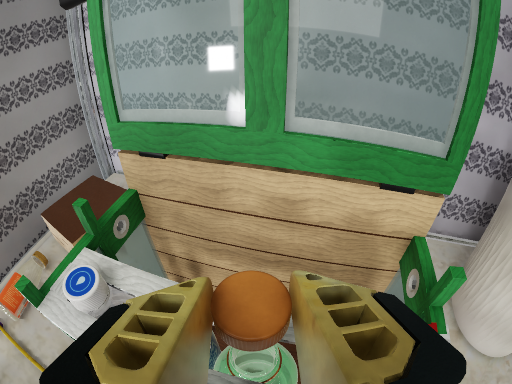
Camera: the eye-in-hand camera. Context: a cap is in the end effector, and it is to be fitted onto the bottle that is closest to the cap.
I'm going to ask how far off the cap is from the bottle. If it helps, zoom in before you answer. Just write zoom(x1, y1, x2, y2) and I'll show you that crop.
zoom(150, 224, 310, 384)
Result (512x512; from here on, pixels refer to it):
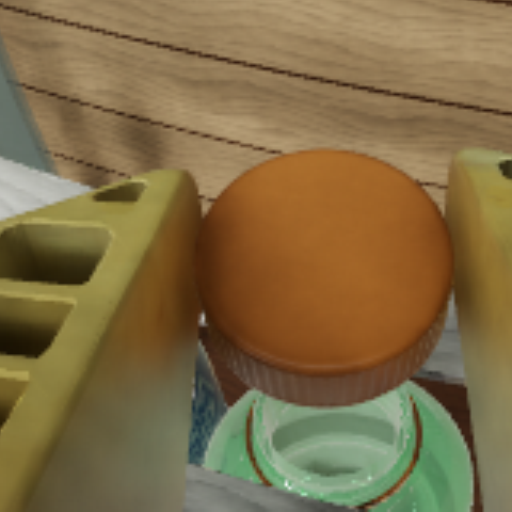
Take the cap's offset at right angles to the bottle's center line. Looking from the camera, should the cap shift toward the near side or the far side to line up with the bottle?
Near side
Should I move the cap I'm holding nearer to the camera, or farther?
I should move it nearer.
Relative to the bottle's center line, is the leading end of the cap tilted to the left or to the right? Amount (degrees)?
0 degrees
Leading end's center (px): (325, 295)
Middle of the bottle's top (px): (332, 412)
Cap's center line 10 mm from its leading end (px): (323, 261)
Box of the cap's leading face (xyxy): [203, 194, 446, 408]
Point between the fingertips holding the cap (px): (322, 195)
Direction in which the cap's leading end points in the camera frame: [0.00, 0.79, 0.62]
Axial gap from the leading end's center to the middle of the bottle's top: 35.6 mm
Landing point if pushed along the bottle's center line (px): (328, 386)
